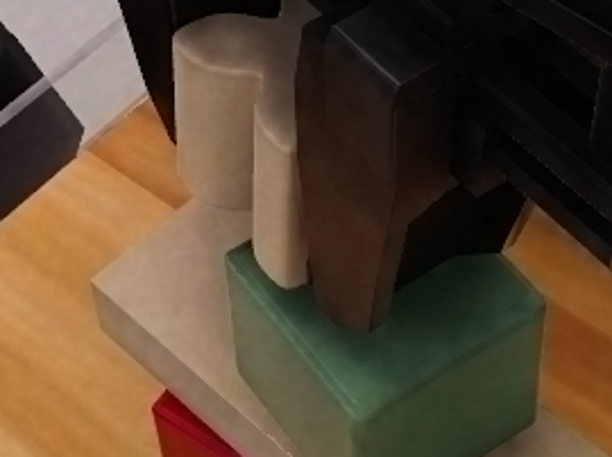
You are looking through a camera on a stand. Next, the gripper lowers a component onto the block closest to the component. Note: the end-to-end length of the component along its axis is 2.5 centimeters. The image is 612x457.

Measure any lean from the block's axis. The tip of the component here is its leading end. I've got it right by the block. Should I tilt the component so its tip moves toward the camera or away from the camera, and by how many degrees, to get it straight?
Tip away from the camera, 4°
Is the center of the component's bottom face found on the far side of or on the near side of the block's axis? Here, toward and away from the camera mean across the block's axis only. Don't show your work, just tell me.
far side
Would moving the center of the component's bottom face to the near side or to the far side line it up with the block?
near side
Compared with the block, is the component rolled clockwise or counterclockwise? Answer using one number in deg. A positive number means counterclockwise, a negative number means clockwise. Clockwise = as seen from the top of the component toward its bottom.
1
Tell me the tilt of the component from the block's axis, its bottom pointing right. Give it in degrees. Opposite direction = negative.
-4
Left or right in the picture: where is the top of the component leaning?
Right
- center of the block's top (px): (380, 271)
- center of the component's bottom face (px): (306, 194)
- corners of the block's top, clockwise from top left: (218, 249), (405, 146), (551, 295), (353, 413)
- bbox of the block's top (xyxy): [218, 146, 551, 413]
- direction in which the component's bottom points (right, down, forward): [0.05, 0.71, 0.70]
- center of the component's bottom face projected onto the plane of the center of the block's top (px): (307, 209)
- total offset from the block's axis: 13 mm
